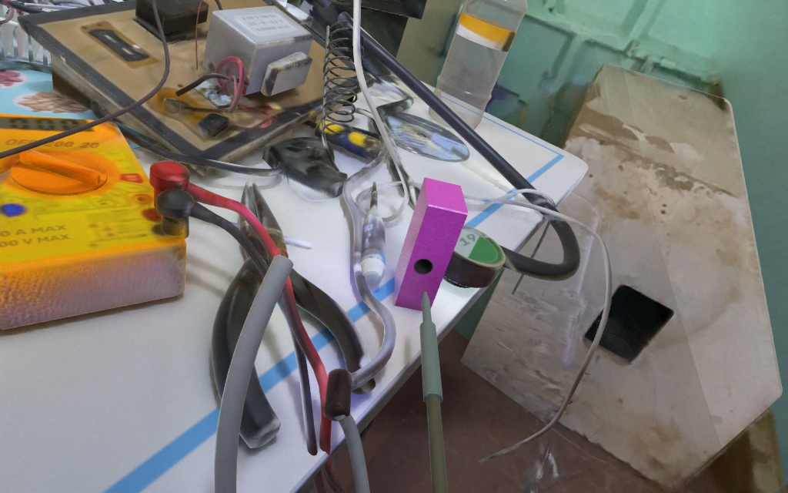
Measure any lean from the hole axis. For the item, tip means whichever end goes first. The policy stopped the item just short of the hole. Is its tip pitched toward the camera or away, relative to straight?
Its tip is pitched away from the camera.

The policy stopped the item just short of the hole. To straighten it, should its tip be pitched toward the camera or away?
Its tip should be pitched toward the camera.
